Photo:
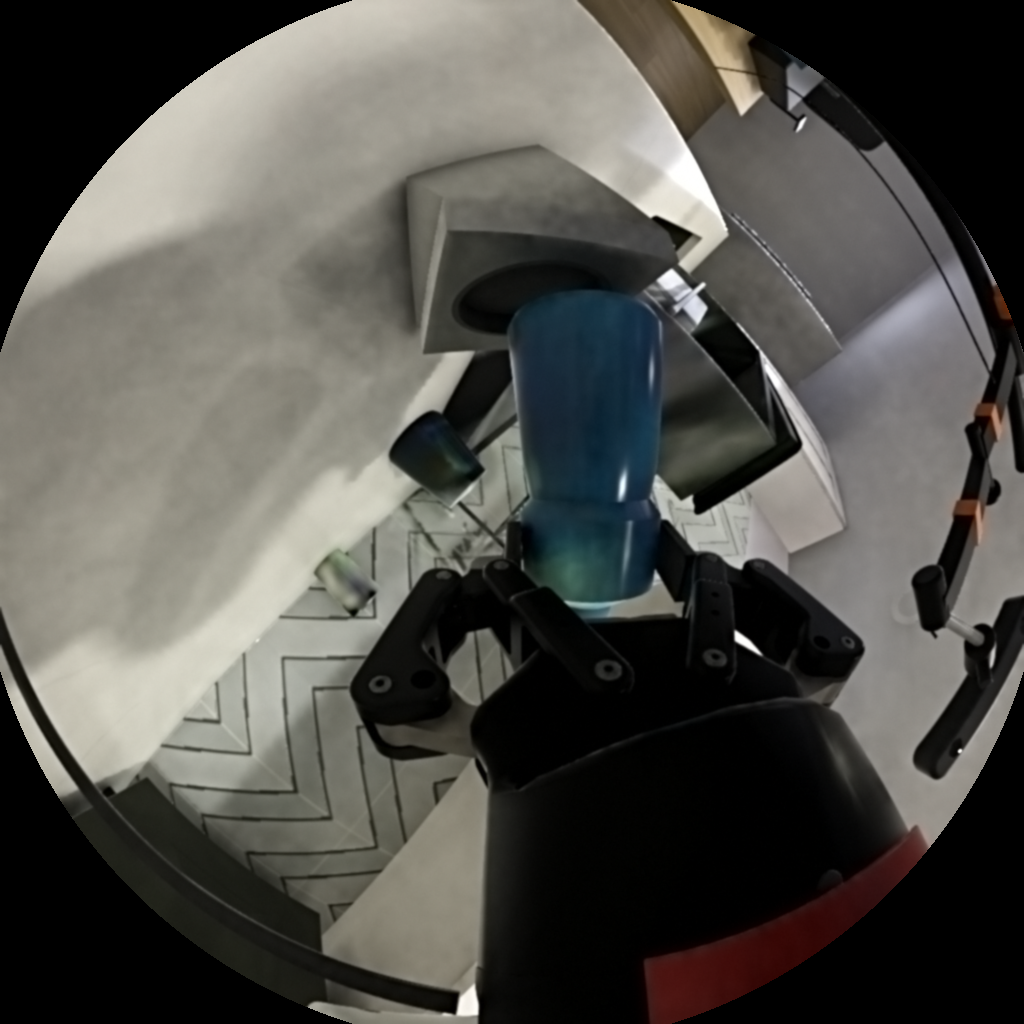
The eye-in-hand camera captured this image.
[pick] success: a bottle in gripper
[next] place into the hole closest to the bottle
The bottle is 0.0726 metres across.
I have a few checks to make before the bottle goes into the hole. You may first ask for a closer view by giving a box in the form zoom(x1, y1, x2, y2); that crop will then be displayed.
zoom(320, 230, 920, 830)
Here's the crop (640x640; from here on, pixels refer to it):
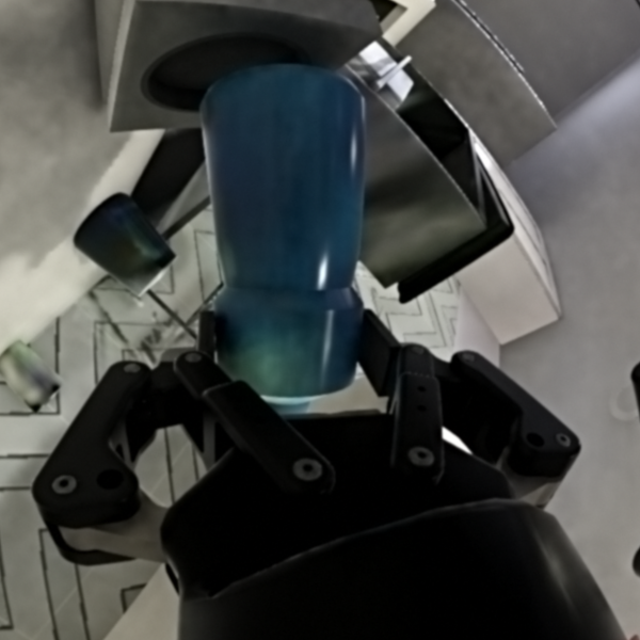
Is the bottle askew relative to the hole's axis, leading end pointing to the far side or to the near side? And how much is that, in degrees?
Near side, 0.9 degrees
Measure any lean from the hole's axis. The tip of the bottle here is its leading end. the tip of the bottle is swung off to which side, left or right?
right
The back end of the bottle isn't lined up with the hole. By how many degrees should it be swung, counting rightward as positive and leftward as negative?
+7.7°
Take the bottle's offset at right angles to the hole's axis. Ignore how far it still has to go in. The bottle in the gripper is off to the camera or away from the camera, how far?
To the camera, 3.2 mm.
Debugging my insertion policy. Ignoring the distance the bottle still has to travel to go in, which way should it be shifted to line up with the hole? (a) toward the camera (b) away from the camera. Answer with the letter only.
b
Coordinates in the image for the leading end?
(282, 97)
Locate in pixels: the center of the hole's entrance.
(226, 79)
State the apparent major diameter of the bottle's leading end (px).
154 px
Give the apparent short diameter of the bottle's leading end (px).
59 px
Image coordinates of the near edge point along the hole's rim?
(212, 39)
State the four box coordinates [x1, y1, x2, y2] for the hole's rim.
[147, 36, 304, 110]
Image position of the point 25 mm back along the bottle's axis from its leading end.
(285, 150)
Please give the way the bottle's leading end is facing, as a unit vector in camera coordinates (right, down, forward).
[-0.02, -0.99, -0.11]
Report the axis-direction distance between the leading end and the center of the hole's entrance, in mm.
15.9 mm
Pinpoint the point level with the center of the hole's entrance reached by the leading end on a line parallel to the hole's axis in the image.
(275, 67)
